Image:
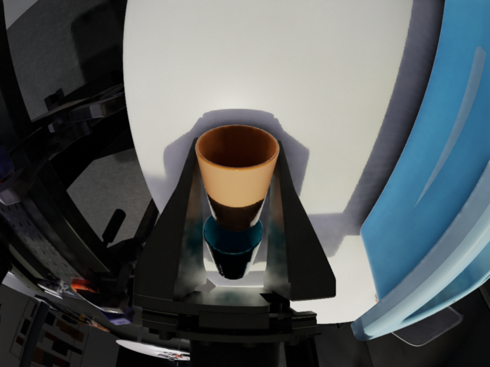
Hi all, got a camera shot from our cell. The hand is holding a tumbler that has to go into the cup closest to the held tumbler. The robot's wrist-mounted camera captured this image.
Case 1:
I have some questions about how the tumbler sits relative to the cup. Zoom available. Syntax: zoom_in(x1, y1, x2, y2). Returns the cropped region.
zoom_in(140, 110, 330, 300)
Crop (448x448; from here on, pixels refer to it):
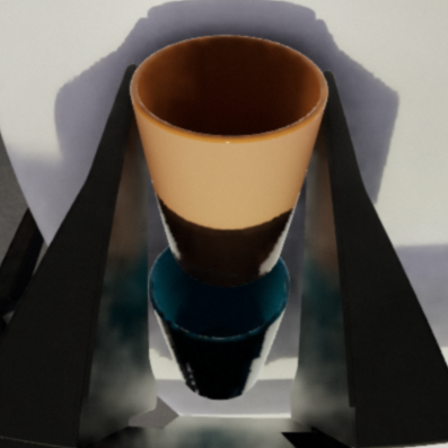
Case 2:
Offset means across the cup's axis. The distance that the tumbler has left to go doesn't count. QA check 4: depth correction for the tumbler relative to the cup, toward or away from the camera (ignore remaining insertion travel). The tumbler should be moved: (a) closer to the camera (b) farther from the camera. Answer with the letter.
a
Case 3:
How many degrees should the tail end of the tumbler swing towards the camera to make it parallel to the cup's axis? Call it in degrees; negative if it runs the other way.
-1
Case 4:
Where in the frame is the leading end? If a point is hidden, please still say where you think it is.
(226, 244)
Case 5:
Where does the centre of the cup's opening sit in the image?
(219, 280)
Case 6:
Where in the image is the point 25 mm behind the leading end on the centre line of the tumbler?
(227, 177)
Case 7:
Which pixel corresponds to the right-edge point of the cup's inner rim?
(285, 280)
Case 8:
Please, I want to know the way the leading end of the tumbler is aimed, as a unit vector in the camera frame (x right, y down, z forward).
[-0.04, 0.74, 0.67]
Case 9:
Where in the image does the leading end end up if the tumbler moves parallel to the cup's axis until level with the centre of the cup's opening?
(225, 270)
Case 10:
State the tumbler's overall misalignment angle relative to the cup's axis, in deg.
1
